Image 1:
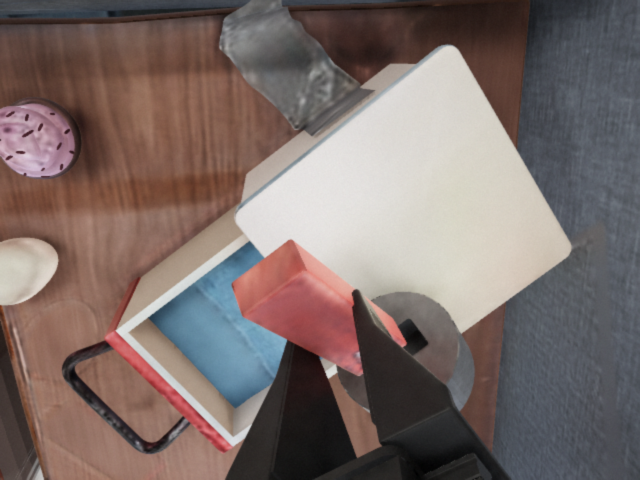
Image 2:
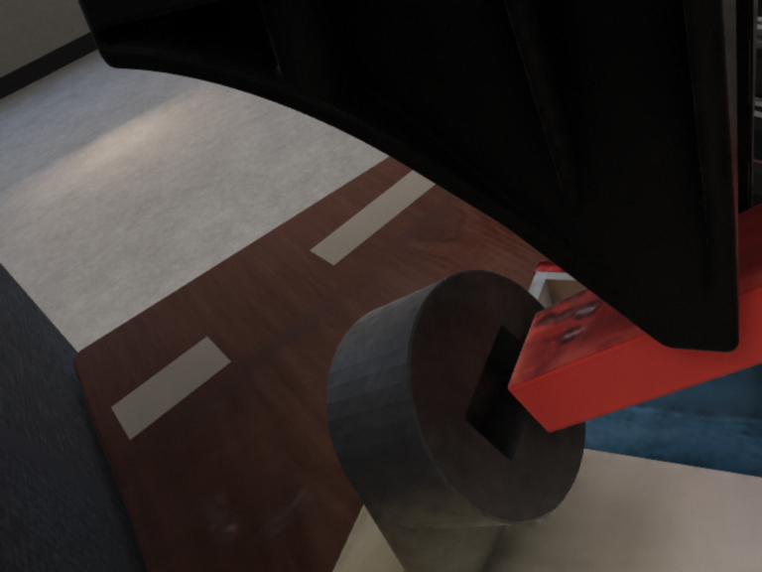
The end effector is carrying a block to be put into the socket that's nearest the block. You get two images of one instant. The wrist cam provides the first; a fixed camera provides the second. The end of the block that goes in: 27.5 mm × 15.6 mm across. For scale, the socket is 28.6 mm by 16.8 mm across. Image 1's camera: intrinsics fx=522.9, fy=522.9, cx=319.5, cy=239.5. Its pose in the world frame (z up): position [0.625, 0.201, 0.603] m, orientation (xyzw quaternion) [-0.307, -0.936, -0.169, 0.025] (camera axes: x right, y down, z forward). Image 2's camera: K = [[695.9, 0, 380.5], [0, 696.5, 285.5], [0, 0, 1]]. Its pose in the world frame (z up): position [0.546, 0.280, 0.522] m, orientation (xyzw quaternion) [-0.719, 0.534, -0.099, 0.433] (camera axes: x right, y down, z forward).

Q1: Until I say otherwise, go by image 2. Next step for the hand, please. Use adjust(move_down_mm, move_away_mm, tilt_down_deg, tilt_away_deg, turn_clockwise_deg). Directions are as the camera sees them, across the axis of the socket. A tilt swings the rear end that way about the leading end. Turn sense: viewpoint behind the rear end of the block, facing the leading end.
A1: adjust(2.4, -6.2, 6, -3, -6)

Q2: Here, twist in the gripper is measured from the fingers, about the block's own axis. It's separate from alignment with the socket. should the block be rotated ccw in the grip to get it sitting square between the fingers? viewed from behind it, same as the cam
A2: no

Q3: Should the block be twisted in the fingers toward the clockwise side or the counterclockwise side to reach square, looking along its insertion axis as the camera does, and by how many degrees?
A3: the clockwise side, 6 degrees
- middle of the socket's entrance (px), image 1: (394,348)
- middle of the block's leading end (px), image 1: (376,347)
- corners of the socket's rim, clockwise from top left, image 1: (360,353), (409,317), (429,343), (378,380)
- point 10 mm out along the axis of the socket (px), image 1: (386,340)
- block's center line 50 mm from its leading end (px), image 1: (320,312)
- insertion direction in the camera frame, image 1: [0.43, 0.53, 0.73]
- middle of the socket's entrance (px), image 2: (506,390)
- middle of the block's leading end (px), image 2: (540,370)
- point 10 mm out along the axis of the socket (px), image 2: (539,382)
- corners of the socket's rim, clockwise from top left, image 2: (501,322), (544,365), (511,462), (463,418)
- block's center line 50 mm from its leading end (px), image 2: (748,285)
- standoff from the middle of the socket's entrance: 6 mm
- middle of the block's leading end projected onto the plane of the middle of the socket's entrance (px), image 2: (520,376)
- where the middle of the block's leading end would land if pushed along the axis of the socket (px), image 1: (380,352)
